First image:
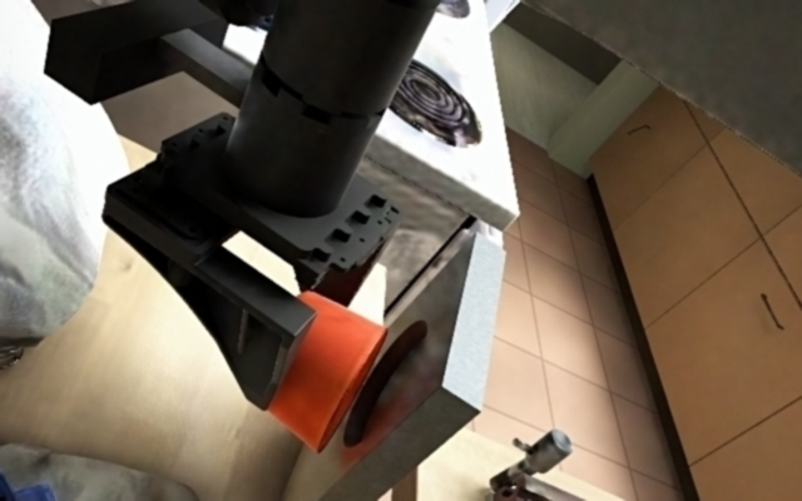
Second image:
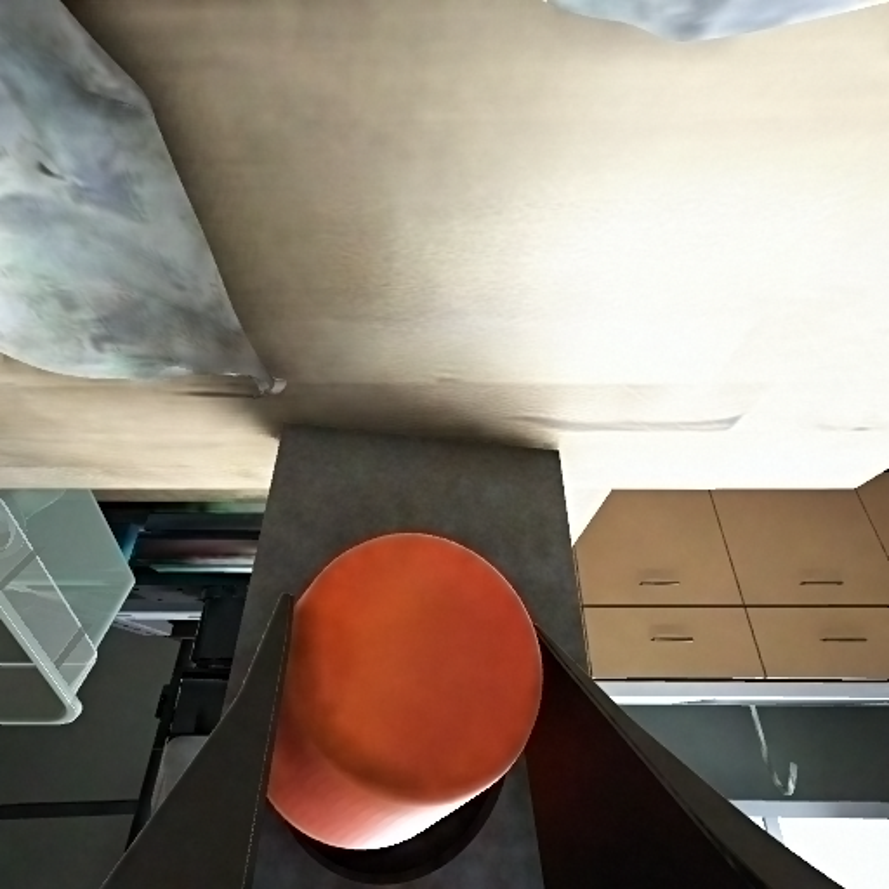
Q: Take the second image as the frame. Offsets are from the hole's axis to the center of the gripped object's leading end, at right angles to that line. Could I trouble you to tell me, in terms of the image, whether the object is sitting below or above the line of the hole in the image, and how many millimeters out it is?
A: Above, 8.4 mm
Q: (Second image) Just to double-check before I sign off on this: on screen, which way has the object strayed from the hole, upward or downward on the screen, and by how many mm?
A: Upward, 8.4 mm
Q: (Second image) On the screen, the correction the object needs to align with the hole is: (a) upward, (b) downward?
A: (b) downward
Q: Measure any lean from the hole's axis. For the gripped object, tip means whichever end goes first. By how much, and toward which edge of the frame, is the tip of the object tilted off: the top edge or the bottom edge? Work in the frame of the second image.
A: 13° toward the bottom edge
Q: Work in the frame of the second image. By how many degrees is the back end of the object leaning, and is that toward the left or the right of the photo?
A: 9°, toward the right.
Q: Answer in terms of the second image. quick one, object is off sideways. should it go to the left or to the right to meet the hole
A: to the right
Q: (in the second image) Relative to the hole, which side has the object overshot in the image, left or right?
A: Left
